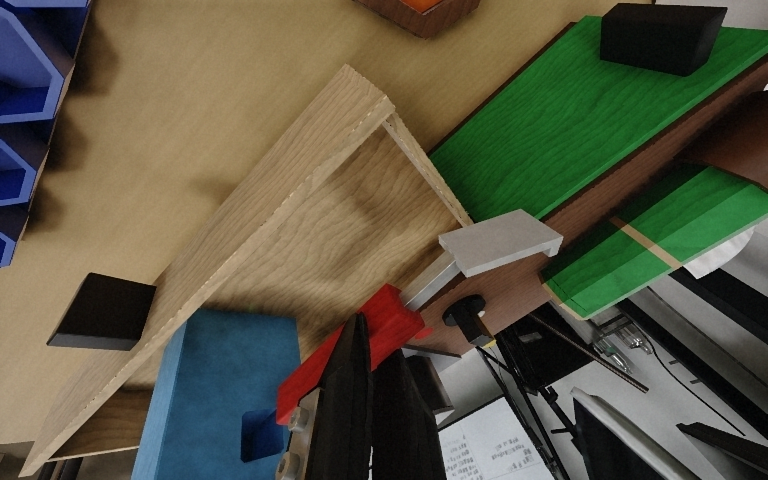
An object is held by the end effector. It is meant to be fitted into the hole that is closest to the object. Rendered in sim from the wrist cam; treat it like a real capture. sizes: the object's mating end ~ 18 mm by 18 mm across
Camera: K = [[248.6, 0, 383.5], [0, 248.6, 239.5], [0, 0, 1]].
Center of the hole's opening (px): (263, 432)
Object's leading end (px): (292, 406)
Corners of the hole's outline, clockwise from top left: (242, 412), (281, 406), (284, 452), (240, 463)
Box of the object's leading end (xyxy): [273, 385, 308, 427]
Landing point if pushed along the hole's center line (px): (269, 426)
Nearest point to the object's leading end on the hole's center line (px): (285, 412)
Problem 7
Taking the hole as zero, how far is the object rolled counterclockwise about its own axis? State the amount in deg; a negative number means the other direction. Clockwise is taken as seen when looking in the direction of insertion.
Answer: -9
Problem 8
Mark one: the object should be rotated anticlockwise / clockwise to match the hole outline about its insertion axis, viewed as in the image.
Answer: anticlockwise
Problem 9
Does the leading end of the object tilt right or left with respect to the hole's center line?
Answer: Left
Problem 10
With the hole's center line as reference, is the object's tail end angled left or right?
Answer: Right
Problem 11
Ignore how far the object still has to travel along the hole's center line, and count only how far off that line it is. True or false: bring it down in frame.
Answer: True
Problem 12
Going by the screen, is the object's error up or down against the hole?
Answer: The error is up on the screen.
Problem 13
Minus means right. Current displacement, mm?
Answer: -2.2 mm
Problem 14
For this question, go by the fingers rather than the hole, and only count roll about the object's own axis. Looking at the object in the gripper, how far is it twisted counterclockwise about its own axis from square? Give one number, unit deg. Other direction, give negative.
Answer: +12
